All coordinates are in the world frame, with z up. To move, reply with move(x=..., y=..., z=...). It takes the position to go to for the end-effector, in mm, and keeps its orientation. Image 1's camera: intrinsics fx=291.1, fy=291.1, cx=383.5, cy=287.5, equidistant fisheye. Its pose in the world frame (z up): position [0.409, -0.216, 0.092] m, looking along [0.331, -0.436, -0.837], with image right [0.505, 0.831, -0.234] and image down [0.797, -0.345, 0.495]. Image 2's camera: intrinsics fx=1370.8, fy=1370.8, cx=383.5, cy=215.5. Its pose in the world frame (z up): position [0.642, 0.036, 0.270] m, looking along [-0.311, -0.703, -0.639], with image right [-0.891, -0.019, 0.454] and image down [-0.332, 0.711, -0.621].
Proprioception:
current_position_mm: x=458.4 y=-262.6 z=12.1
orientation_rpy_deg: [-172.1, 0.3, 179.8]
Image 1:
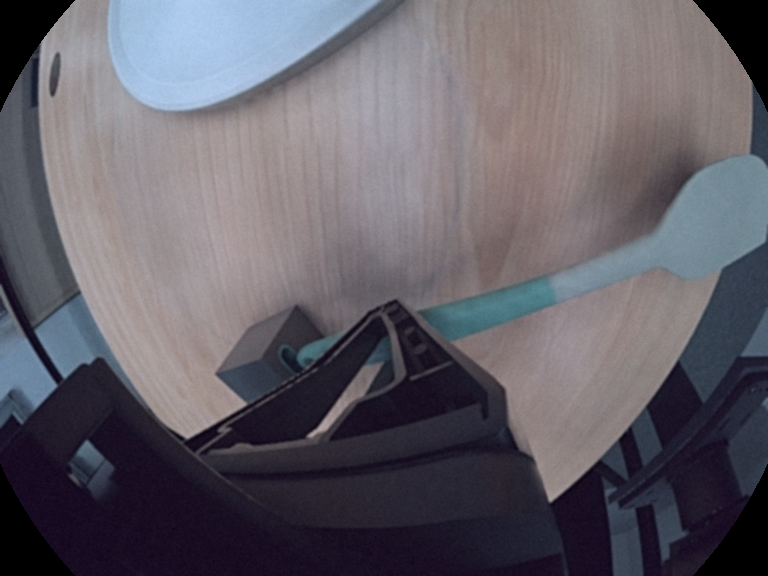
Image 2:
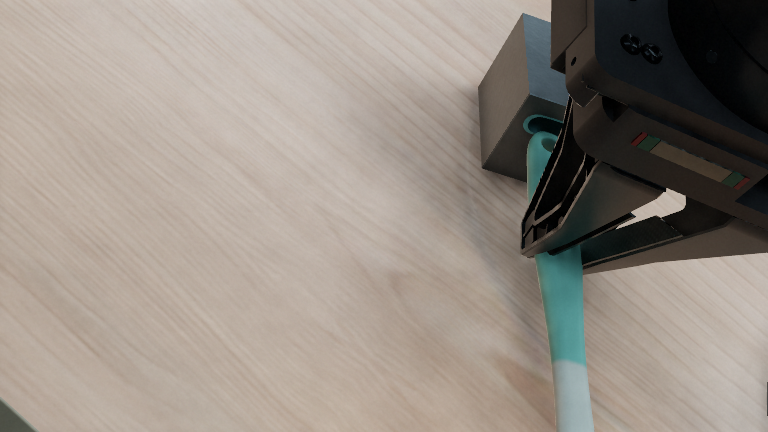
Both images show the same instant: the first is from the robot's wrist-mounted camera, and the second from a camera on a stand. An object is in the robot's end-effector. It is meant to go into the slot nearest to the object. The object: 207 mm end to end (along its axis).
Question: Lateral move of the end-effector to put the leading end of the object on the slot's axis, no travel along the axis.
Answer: move(x=457.0, y=-262.6, z=13.9)
